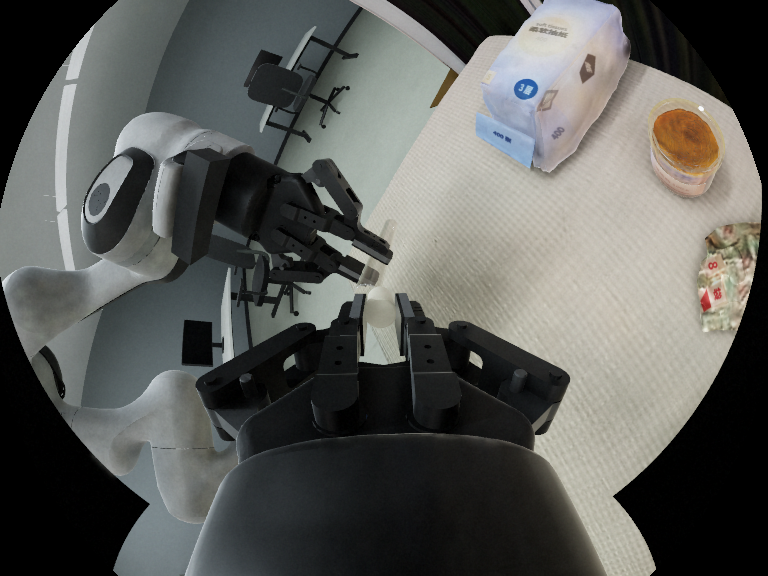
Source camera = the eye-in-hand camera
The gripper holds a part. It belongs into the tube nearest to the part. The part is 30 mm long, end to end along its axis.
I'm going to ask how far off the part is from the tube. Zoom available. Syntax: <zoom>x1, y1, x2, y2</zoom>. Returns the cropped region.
<zoom>330, 240, 440, 350</zoom>
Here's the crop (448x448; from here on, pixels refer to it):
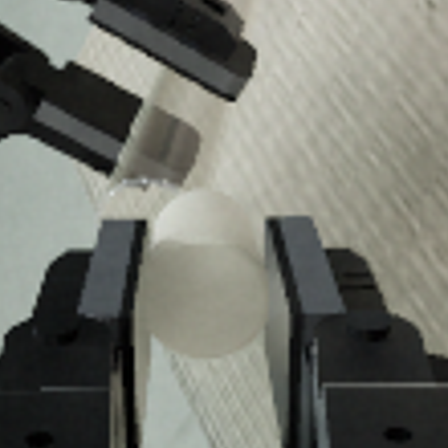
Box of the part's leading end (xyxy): [154, 187, 251, 278]
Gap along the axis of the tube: 14 mm
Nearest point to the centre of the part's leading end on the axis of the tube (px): [134, 268]
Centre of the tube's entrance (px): [148, 228]
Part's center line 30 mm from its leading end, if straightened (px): [175, 338]
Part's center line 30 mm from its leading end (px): [205, 302]
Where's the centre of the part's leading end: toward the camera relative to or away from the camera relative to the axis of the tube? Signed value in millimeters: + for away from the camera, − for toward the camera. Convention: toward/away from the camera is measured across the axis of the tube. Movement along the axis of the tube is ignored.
-11
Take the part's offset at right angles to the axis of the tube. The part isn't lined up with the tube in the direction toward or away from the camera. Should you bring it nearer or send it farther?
Farther
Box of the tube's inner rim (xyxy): [101, 186, 194, 267]
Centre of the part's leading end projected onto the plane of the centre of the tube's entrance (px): [213, 194]
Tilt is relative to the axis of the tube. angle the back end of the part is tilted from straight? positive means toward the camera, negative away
+13.6°
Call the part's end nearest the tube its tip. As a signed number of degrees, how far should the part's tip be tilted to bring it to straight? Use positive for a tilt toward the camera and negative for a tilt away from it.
+13.6°
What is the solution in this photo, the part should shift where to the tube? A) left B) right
A
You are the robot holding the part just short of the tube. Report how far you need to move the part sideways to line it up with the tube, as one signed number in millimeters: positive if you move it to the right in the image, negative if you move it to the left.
-10 mm
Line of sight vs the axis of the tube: 32.5°
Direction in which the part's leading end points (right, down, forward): [-0.03, -0.30, 0.95]
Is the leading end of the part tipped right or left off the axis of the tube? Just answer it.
Left
